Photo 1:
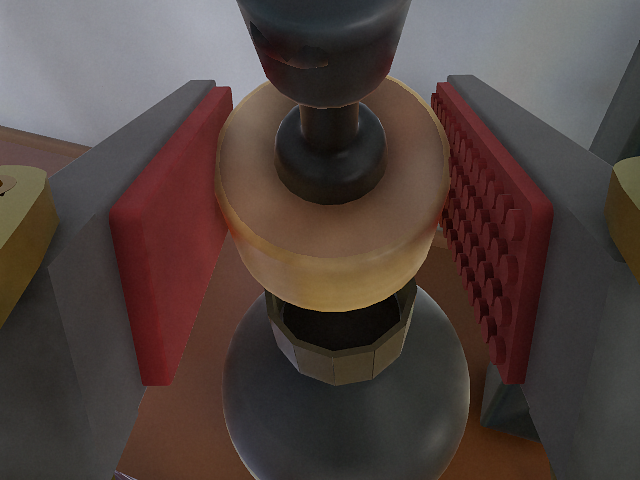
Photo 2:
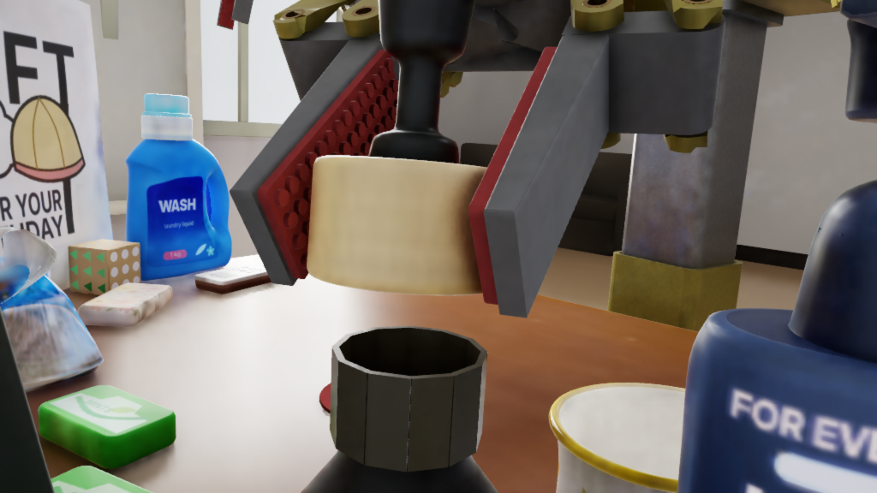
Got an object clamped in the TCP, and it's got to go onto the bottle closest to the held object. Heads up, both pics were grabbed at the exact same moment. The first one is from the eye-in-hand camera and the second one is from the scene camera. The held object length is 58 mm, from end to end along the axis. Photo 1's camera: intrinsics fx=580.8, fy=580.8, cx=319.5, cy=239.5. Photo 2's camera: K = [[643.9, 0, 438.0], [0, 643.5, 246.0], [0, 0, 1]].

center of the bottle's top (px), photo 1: (338, 283)
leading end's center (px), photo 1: (333, 218)
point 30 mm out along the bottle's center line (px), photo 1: (334, 202)
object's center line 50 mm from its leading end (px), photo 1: (325, 15)
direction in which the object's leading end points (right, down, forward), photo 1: [0.04, 0.41, 0.91]
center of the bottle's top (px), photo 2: (410, 349)
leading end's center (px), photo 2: (405, 280)
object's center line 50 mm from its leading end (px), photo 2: (425, 14)
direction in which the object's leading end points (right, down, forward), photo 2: [-0.08, 0.99, 0.08]
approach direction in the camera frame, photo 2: [-0.05, 0.98, 0.18]
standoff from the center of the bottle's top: 15.8 mm
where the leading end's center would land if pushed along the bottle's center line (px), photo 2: (401, 358)
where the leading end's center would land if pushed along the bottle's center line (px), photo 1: (335, 258)

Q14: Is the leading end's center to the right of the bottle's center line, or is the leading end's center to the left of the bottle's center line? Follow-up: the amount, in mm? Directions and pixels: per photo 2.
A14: left, 1.7 mm

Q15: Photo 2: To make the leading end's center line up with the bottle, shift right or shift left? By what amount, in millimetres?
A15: right, 1.7 mm

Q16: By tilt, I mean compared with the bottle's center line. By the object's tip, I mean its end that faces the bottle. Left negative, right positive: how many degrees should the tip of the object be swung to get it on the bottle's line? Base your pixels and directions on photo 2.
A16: 2°

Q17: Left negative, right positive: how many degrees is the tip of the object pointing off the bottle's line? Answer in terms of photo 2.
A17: -2°

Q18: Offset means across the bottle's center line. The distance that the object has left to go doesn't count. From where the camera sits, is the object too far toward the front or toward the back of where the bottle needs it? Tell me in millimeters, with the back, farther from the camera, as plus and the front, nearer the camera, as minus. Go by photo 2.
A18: -5.6 mm

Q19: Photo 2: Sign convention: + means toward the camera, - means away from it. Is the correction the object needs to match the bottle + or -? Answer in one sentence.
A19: The correction is -.

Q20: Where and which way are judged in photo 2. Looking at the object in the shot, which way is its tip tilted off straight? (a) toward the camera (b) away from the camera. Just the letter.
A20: a

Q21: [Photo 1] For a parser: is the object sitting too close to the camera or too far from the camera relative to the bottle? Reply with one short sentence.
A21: It is too far from the camera.

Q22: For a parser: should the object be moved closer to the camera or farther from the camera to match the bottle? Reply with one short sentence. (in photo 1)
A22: It should be moved closer to the camera.
